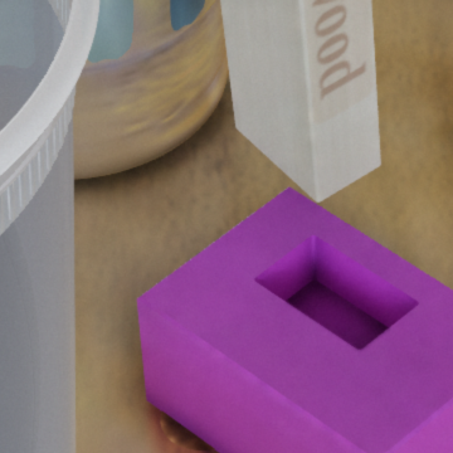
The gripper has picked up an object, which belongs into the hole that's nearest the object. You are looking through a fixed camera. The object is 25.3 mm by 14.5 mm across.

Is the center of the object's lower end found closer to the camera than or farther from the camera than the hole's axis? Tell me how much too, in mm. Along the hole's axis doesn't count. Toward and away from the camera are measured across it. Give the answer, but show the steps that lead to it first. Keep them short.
Lower end at (307, 147), hole at (336, 291)
Gap along the axis ≈ 27.8 mm
Pushed straight in, it lands at (310, 257)
Its miss has a component of 34.3 px farther from the camera
Scale that way ≈ 3.77 px/mm
Offset = 34.3 / 3.77 = 9.1 mm
Answer: Farther, 9.1 mm
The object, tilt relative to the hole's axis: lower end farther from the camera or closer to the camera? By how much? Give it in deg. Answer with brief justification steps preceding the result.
If it were straight, the object would be seen about 48° from end-on
It's seen about 45° from end-on
Its upper end leans 48 - 45 = 3° closer to the camera, so its lower end points farther from the camera
Answer: Farther, 3 degrees
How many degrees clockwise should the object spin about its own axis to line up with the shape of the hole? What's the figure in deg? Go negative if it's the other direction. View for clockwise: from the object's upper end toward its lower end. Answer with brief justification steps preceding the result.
Across its lower end, its midline runs from (275, 166) to (339, 128)
Matched to the hole, that would run from (279, 169) to (335, 124)
So it's rolled about 10° clockwise
Answer: -10
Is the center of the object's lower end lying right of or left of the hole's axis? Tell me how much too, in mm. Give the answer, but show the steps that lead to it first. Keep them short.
Lower end at (307, 147), hole at (336, 291)
Gap along the axis ≈ 27.8 mm
Pushed straight in, it lands at (310, 257)
Its miss has a component of 25.3 px left
Scale that way ≈ 5.33 px/mm
Offset = 25.3 / 5.33 = 4.7 mm
Answer: Left, 4.7 mm
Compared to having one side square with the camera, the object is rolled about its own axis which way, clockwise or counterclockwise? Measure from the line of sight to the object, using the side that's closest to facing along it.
Counterclockwise
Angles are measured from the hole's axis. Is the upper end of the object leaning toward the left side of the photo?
Yes
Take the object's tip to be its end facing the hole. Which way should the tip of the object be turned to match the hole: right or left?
Left
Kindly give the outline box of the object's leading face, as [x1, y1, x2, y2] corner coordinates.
[234, 91, 382, 205]
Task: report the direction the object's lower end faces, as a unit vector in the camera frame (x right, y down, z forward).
[0.11, 0.60, 0.79]
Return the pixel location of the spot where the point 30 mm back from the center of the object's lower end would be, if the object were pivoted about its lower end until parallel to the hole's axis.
(304, 16)
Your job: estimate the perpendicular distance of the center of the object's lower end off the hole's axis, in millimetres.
10.3 mm
